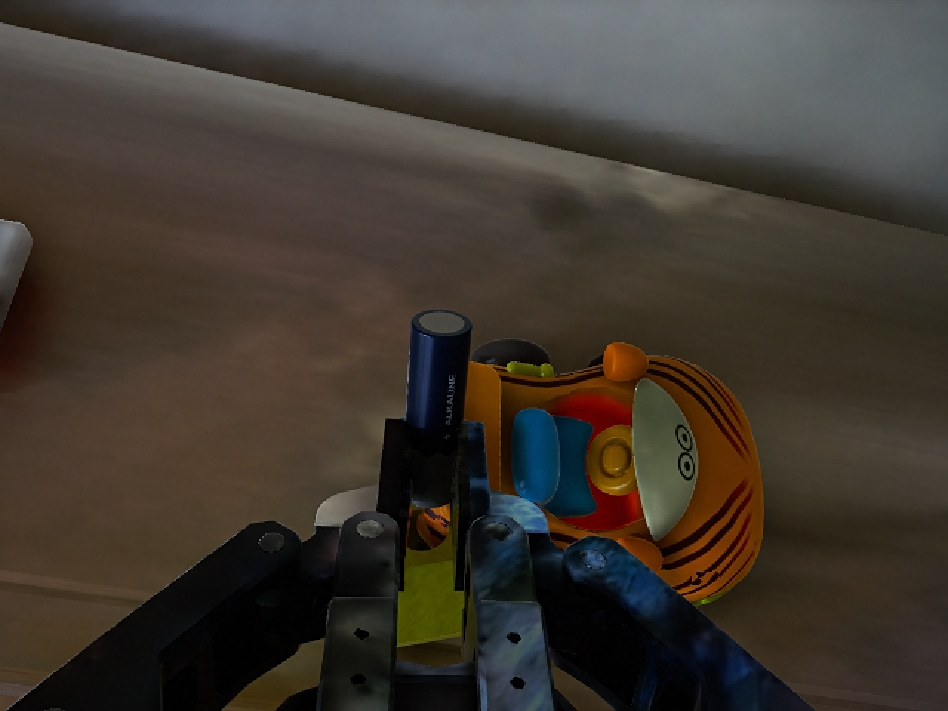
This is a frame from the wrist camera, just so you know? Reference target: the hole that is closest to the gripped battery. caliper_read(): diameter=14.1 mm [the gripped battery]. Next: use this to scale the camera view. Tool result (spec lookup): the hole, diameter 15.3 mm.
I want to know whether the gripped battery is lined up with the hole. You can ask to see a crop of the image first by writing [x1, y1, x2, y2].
[240, 320, 630, 710]
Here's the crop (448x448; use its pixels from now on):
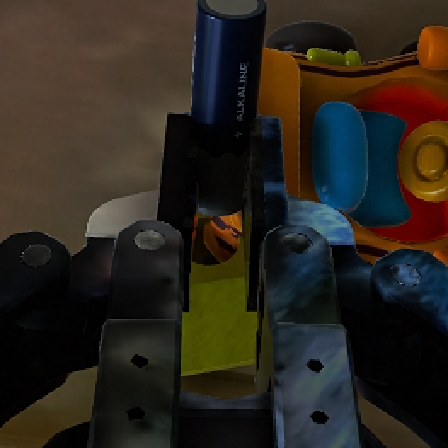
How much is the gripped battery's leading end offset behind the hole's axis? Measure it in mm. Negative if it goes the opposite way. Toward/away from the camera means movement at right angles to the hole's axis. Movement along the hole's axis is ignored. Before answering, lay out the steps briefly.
Leading end at (216,200), hole at (208,240)
Gap along the axis ≈ 25.8 mm
Pushed straight in, it lands at (212,274)
Its miss has a component of 33.6 px toward the viewer
Scale that way ≈ 3.24 px/mm
Offset = 33.6 / 3.24 = 10.4 mm
Final answer: -10.4
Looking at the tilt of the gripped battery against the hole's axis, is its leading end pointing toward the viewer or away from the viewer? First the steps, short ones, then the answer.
Leading end at (216,200)
50 mm back along its center line: (232,4)
If it were straight, that would be at (225,23)
The difference has a component of 21.1 px away from the viewer
At about 3.04 px/mm, that's 21.1 / 3.04 = 6.9 mm
Its back end leans asin(6.9 / 50) = 8° that way, so its leading end points toward the viewer
Final answer: toward
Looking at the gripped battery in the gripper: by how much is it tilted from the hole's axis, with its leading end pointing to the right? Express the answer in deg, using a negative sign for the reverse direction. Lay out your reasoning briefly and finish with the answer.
Leading end at (216,200)
50 mm back along its center line: (232,4)
If it were straight, that would be at (225,23)
The difference has a component of 5.6 px to the right
At about 5.11 px/mm, that's 5.6 / 5.11 = 1.1 mm
Its back end leans asin(1.1 / 50) = 1° that way, so its leading end points to the left
Final answer: -1
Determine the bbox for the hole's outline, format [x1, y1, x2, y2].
[177, 217, 239, 265]
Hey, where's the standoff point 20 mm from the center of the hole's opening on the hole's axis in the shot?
(211,184)
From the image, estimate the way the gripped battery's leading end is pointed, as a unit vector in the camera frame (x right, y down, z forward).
[-0.09, 0.86, 0.50]
